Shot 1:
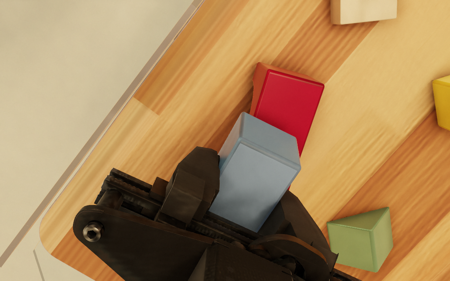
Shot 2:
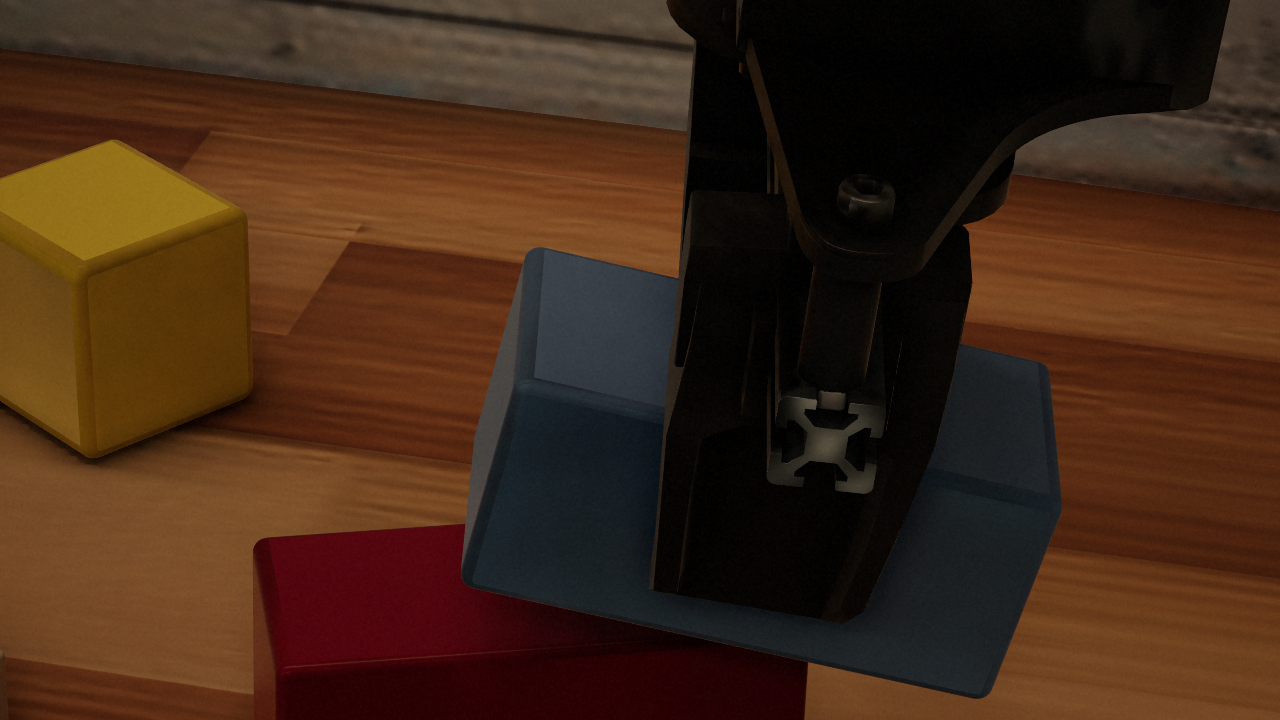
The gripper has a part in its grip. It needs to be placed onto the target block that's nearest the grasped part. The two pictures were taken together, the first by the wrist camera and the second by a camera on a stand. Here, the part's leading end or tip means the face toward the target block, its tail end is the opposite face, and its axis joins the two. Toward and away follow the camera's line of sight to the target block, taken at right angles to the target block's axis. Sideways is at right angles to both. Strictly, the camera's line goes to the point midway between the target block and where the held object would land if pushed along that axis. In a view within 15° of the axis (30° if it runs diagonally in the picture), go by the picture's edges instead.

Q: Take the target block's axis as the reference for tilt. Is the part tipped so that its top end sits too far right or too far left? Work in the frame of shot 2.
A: right

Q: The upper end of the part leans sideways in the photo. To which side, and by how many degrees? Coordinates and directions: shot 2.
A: Right, 13.4°

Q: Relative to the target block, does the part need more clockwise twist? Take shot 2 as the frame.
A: No.

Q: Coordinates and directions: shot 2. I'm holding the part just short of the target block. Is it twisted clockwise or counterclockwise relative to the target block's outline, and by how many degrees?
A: Clockwise, 10.7 degrees.

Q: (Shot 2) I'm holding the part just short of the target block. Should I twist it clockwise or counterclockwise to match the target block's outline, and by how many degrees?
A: Counterclockwise, 10.7 degrees.

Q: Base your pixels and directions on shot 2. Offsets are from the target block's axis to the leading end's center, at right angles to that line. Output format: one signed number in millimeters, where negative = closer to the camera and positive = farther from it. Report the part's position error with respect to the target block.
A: -12

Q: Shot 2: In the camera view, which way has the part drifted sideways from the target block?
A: To the right

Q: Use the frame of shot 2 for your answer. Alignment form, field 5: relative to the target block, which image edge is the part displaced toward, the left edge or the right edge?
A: Right edge

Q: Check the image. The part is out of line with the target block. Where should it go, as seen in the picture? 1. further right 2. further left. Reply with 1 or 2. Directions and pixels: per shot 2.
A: 2

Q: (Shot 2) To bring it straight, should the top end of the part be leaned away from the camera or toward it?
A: Lean it 5.6 degrees away from the camera.
